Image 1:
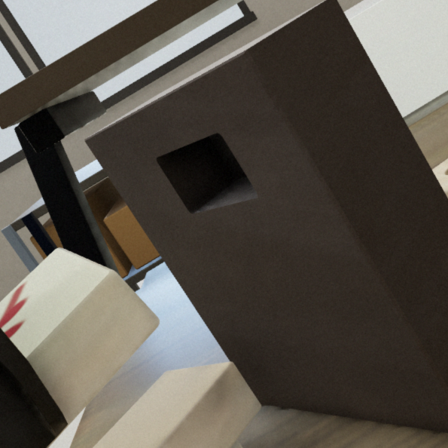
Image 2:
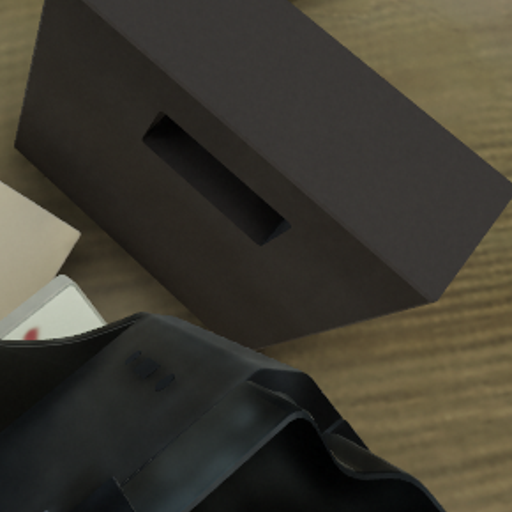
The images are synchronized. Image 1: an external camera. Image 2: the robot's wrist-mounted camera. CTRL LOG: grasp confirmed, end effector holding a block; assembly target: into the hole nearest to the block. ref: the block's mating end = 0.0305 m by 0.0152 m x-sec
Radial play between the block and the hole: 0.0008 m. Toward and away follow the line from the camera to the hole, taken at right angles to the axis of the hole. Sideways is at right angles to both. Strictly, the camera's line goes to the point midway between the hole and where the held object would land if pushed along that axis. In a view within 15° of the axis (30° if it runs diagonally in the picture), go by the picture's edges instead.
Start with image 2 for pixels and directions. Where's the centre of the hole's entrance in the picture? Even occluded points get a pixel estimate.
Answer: (211, 180)

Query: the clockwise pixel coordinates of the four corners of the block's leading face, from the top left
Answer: (62, 270), (72, 278), (179, 408), (158, 388)

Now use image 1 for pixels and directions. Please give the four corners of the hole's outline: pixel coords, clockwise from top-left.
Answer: (154, 158), (219, 131), (259, 197), (190, 214)

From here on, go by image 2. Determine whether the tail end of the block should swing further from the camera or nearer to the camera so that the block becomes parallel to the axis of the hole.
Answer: Nearer

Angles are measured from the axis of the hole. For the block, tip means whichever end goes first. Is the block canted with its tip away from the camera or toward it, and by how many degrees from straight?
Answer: Tip toward the camera, 10.5°

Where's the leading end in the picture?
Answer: (117, 335)

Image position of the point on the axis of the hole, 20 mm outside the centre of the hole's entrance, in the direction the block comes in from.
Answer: (146, 252)

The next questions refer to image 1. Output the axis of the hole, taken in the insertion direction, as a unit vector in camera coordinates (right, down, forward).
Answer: [0.63, -0.51, 0.59]

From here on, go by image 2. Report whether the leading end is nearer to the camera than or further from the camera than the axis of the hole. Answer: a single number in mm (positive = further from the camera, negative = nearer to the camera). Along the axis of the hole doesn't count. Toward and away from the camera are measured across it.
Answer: +5

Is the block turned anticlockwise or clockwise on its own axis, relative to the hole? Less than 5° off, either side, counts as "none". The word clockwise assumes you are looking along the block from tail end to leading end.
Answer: Clockwise

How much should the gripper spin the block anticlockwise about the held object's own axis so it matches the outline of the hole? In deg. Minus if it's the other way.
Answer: +11.0

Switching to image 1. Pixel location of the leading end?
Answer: (109, 279)

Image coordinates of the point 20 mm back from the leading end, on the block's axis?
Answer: (34, 358)

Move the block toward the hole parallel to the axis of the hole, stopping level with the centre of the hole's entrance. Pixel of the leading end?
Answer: (227, 188)

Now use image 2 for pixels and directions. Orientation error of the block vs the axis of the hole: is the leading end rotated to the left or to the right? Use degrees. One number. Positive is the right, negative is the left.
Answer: +7.0

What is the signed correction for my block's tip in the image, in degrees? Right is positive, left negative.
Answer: -7.0°

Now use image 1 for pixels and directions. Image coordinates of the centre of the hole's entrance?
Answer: (203, 176)

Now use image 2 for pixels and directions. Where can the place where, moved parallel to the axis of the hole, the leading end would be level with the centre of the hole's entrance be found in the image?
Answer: (229, 208)
